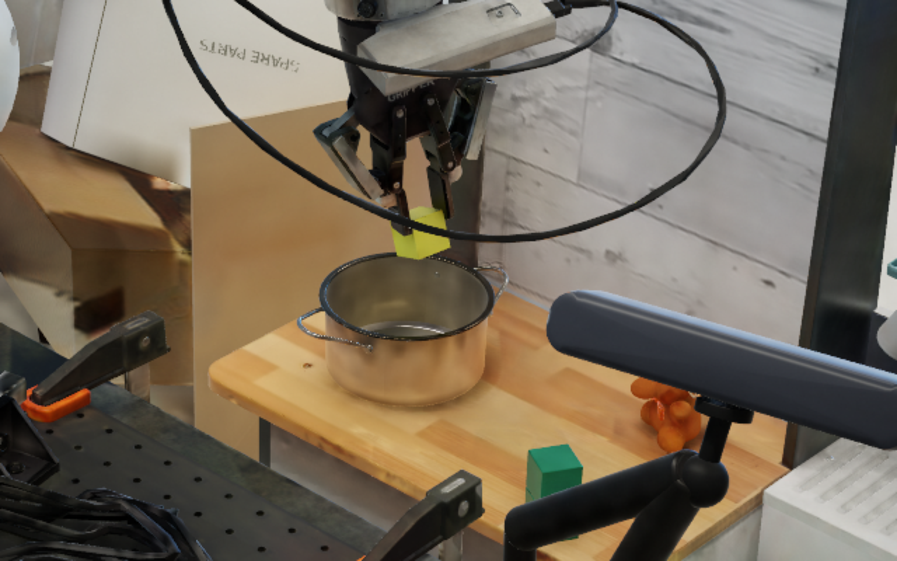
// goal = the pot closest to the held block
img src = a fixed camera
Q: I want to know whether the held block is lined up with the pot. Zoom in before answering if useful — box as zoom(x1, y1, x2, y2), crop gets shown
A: zoom(220, 90, 530, 400)
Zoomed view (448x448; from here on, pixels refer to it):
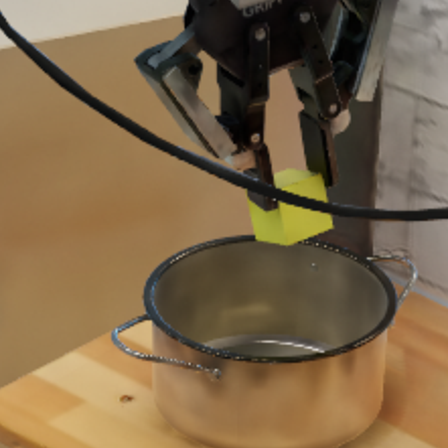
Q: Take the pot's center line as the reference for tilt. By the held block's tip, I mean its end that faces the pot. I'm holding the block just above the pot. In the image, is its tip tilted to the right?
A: Yes
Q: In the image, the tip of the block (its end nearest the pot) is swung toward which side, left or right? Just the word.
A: right
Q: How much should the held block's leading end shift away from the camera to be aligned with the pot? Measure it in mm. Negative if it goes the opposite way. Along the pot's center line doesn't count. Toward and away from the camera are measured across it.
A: -7.8
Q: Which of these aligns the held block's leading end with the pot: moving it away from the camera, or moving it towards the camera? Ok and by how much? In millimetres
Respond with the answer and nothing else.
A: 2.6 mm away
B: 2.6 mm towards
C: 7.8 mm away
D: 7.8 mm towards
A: D
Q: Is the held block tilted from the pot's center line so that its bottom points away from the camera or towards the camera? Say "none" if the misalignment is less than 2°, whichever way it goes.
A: towards
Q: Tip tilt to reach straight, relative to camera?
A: 13.6° away from the camera.
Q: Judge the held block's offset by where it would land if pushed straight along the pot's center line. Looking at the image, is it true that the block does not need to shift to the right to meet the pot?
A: Yes
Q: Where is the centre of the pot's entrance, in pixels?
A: x=270, y=295
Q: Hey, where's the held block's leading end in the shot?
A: x=294, y=234
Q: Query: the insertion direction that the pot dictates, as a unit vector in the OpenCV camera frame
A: [-0.03, 0.87, 0.49]
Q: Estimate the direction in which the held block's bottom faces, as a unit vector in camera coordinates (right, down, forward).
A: [0.20, 0.94, 0.27]
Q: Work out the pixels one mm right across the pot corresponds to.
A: 2.0
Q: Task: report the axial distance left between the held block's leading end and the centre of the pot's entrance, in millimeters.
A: 31.5 mm
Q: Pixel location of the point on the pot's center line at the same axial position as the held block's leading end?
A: x=272, y=241
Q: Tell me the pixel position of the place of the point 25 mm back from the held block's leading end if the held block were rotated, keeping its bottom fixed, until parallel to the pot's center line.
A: x=296, y=190
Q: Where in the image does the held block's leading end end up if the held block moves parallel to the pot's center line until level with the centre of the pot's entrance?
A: x=293, y=288
